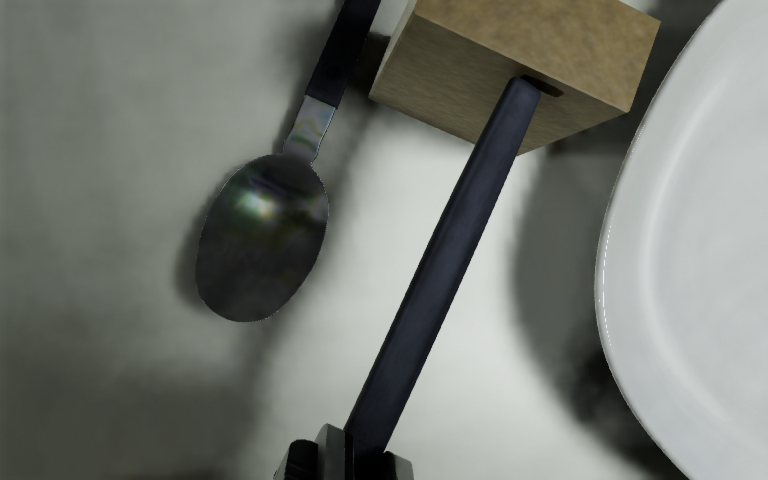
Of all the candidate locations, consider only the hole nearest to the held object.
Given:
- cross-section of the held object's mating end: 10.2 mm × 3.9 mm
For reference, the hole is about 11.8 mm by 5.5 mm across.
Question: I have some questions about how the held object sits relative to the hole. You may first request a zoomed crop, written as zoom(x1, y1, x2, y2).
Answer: zoom(430, 0, 650, 220)
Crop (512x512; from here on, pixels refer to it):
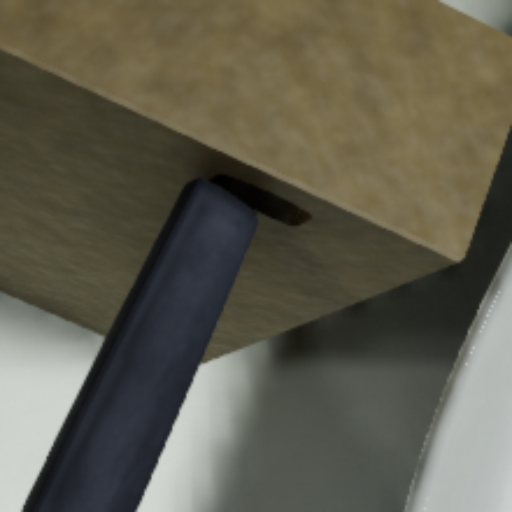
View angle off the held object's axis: 67 degrees
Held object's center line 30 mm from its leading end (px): [114, 438]
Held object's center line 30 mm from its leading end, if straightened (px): [134, 446]
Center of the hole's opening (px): [259, 200]
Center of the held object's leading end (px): [227, 193]

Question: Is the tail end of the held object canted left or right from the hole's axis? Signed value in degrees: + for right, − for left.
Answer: -4

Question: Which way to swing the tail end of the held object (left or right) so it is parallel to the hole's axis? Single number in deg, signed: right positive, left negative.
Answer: 4
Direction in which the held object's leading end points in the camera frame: [0.42, -0.90, 0.06]
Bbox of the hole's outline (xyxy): [205, 174, 311, 226]
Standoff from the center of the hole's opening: 0.6 mm
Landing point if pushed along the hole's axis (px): [228, 189]

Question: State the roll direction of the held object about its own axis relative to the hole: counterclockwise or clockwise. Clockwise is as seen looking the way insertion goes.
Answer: Clockwise

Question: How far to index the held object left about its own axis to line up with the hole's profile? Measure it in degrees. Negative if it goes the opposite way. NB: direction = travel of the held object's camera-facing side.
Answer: 10
